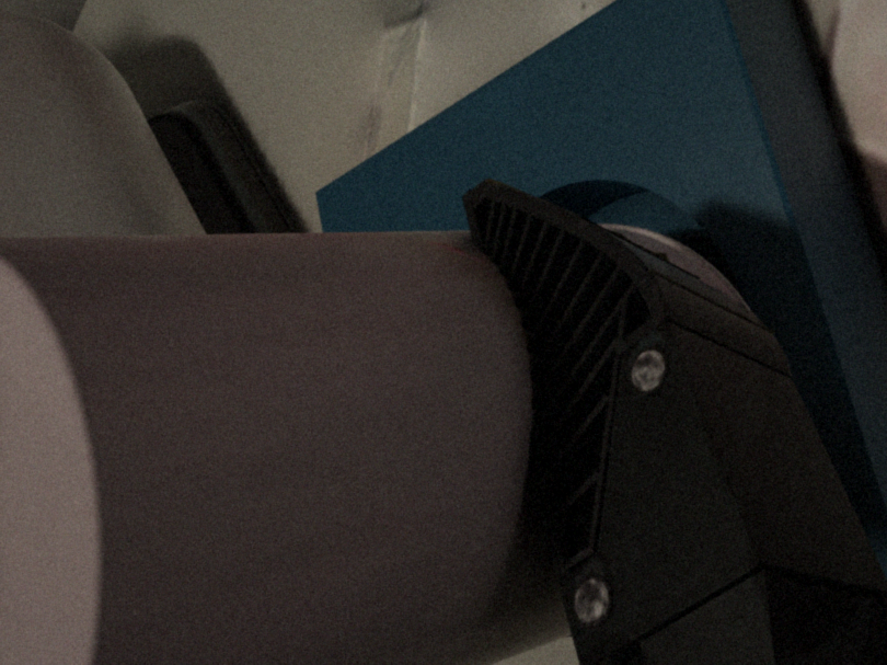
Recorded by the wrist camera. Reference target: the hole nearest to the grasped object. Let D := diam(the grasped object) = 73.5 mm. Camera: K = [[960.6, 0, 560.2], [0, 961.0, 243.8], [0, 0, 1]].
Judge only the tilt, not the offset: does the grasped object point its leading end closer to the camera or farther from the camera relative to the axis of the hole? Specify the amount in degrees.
farther, 6 degrees

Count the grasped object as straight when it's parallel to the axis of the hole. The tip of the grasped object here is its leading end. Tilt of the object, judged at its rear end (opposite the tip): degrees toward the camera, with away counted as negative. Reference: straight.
6°

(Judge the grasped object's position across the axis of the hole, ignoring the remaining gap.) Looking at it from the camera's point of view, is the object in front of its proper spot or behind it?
front

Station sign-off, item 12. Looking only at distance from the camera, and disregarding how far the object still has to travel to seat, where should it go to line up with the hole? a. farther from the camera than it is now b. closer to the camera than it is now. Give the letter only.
a

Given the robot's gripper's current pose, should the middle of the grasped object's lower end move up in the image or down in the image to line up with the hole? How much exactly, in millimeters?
up, 9 mm
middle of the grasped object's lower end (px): (605, 410)
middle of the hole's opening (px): (591, 364)
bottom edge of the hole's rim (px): (614, 556)
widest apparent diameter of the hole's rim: 375 px
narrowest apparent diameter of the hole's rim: 294 px
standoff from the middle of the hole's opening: 4 mm
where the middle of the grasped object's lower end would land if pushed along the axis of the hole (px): (617, 409)
